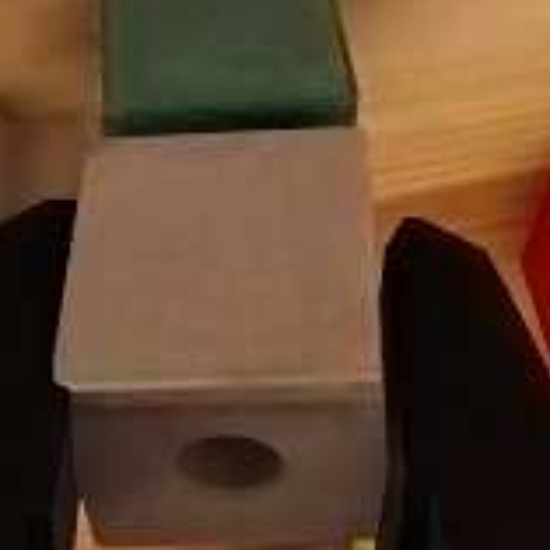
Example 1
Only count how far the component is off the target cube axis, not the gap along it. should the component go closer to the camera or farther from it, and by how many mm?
farther from the camera, 3 mm

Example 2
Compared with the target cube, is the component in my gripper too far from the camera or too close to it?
It's too close to the camera.

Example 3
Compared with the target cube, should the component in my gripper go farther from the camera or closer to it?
It should go farther from the camera.

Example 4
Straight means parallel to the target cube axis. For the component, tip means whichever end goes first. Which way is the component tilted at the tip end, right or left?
Right

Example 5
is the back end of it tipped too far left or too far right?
left

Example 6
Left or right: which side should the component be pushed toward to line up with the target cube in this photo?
left

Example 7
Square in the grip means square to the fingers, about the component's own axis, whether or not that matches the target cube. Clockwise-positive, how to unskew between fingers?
+7°

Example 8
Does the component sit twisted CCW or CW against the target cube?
It sits twisted 8° CCW.
